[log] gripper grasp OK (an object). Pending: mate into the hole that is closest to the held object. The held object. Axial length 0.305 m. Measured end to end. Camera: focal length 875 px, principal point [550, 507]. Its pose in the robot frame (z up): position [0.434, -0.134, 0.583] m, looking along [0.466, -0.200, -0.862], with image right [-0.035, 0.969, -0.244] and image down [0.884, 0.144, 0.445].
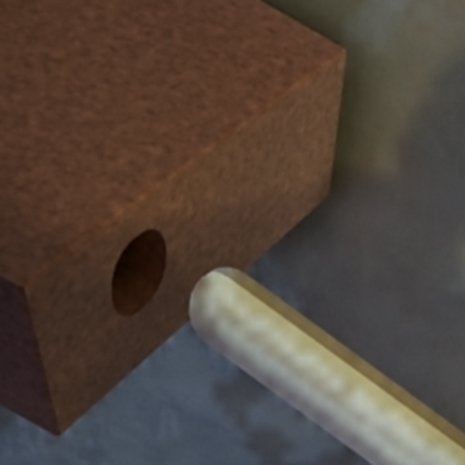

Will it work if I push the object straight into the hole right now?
No. Swing the object's rear end 6° up in the image, pivoting on its leading end. Move the object 2 mm down in the image and 6 mm farther from the camera. Then push it straight in.
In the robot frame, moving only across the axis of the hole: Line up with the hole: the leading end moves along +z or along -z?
-z
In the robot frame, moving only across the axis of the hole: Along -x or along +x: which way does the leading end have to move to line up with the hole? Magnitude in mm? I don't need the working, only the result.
+x, 4 mm
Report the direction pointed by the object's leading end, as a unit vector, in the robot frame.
[-0.47, -0.88, -0.07]
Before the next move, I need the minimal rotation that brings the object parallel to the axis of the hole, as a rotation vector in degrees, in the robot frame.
[-4, 2, 4]
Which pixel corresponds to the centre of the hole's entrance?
[139, 273]
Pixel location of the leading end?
[201, 291]
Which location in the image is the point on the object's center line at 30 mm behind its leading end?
[391, 426]
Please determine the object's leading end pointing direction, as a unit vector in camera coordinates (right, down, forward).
[-0.82, -0.58, 0.02]
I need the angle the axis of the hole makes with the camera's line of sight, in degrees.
62°
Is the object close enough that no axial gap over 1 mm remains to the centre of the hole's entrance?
no
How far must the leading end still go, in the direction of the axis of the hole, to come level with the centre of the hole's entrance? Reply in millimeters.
11 mm
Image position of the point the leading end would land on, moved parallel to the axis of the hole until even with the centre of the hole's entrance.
[126, 248]
